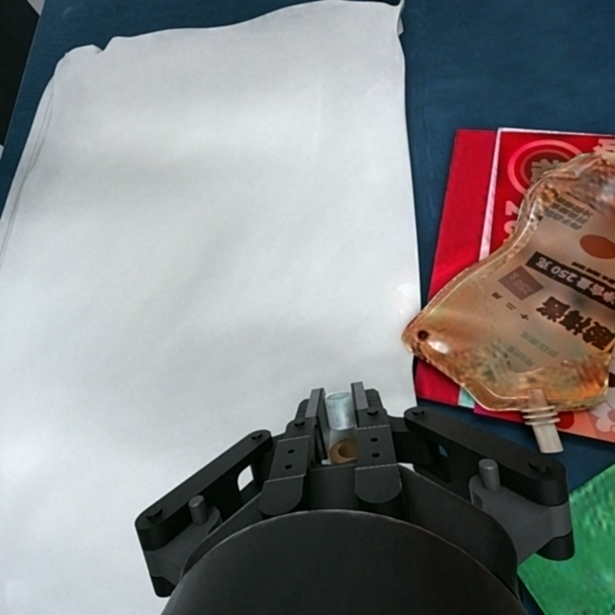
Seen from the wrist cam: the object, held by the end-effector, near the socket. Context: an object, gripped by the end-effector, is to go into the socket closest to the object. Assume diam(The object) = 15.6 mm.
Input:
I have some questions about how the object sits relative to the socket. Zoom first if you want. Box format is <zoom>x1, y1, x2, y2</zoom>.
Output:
<zoom>310, 370, 420, 480</zoom>
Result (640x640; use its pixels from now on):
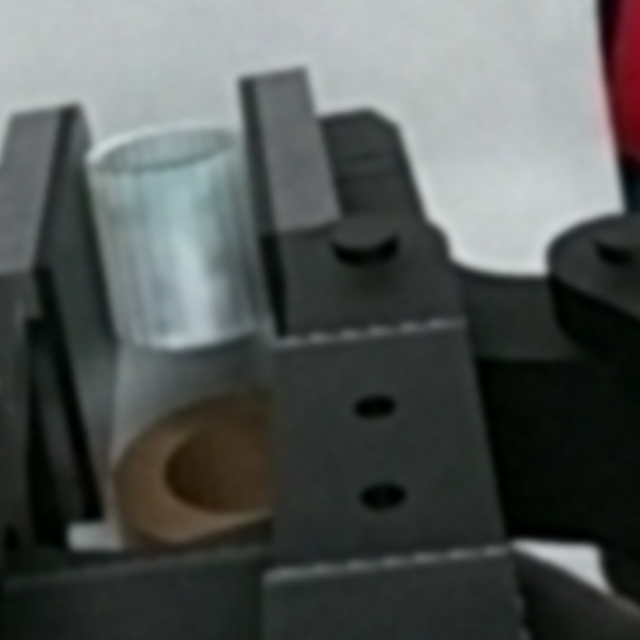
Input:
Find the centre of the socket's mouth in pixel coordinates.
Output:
[251, 462]
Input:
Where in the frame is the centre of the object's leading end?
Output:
[198, 320]
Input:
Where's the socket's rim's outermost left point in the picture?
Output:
[163, 478]
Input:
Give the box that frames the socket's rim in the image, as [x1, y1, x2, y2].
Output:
[162, 414, 340, 515]
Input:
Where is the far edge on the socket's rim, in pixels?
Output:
[241, 416]
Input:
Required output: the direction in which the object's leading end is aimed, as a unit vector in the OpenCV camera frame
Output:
[0.18, 0.98, -0.01]
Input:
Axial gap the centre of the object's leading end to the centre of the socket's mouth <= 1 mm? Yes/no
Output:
No
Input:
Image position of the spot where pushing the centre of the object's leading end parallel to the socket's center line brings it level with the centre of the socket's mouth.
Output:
[221, 438]
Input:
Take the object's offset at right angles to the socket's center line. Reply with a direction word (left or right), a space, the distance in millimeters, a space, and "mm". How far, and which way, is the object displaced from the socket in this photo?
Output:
left 2.3 mm
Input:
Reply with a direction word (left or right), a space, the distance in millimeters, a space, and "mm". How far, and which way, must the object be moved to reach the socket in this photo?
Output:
right 2.3 mm
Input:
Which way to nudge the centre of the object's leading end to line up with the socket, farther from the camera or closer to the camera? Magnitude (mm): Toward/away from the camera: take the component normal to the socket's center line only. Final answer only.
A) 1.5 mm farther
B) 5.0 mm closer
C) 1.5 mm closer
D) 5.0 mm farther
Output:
B
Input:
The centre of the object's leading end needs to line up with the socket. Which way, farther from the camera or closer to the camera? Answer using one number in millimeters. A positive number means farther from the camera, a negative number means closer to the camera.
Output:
-5.0
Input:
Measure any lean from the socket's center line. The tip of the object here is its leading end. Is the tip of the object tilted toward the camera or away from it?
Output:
toward
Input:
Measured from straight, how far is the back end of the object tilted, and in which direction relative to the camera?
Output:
7.9°, away from the camera
